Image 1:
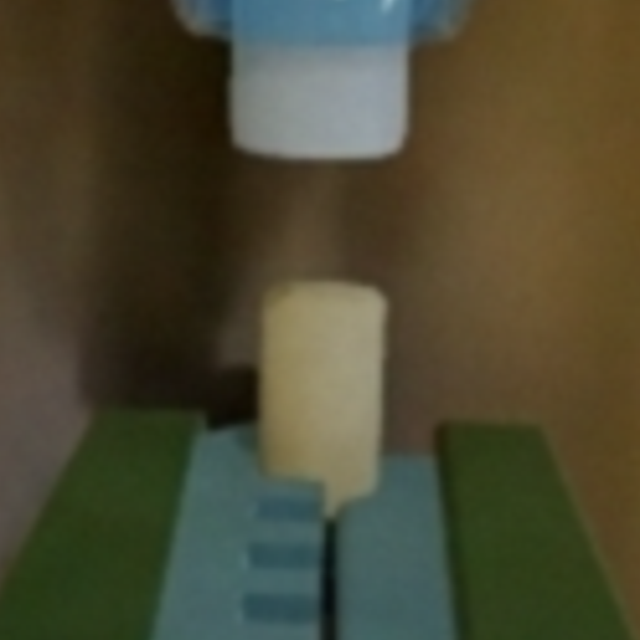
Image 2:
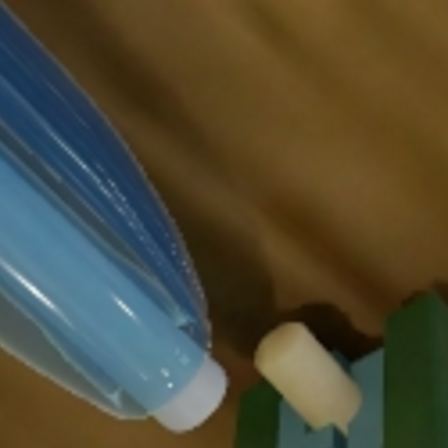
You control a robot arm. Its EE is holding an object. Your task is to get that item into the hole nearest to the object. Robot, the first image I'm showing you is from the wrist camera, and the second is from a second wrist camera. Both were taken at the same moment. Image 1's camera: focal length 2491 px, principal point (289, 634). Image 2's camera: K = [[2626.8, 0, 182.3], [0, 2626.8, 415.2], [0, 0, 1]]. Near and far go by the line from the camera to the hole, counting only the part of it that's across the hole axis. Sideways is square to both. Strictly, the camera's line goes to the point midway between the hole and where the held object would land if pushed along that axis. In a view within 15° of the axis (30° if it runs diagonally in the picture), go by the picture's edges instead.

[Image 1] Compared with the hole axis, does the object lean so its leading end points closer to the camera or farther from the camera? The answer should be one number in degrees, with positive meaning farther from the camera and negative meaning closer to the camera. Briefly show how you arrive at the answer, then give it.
Leading end at (324, 288)
10 mm back along its center line: (312, 618)
If it were straight, that would be at (316, 609)
The difference has a component of 10.6 px closer to the camera
At about 11.12 px/mm, that's 10.6 / 11.12 = 1.0 mm
Its back end leans asin(1.0 / 10) = 6° that way, so its leading end points farther from the camera
=> 6

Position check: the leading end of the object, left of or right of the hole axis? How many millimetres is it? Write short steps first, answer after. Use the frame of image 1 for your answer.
Leading end at (324, 288), hole at (317, 144)
Gap along the axis ≈ 5.7 mm
Pushed straight in, it lands at (328, 90)
Its miss has a component of 10.0 px right
Scale that way ≈ 37.72 px/mm
Offset = 10.0 / 37.72 = 0.3 mm
=> 0.3 mm right

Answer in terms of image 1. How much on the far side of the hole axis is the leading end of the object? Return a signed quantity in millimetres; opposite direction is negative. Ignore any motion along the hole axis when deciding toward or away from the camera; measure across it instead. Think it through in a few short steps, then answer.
Image 1: leading end at (324, 288), hole at (317, 144)
Image 2: leading end at (276, 342), hole at (196, 400)
Let g be the gap along the axis, d the offset away from image 1's camera, and s the offset to the right in image 1
s ≈ 0.3 mm
In image 1 it looks 4.1 mm out along the axis: 0.99 g - 0.16 d = 4.1
In image 2 it looks -5.5 mm across the axis (down is positive): -0.55 d - 0.83 s = -5.5
Solving: g = 5.7 mm, d = 9.5 mm
=> 9.5

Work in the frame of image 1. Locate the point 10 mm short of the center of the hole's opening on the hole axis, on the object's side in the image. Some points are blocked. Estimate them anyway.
(309, 526)

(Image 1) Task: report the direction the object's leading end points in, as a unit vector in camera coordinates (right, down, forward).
[0.03, -0.97, -0.26]

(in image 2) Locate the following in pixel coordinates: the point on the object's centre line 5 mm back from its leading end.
(329, 400)

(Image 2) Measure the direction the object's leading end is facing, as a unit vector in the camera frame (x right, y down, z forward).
[-0.62, -0.65, -0.43]

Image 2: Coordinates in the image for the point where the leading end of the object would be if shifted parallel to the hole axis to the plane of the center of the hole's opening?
(211, 280)

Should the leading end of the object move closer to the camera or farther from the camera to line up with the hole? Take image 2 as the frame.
closer

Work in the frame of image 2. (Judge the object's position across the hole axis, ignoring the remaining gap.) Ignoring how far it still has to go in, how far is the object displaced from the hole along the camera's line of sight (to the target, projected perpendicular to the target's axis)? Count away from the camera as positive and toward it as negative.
+7.9 mm
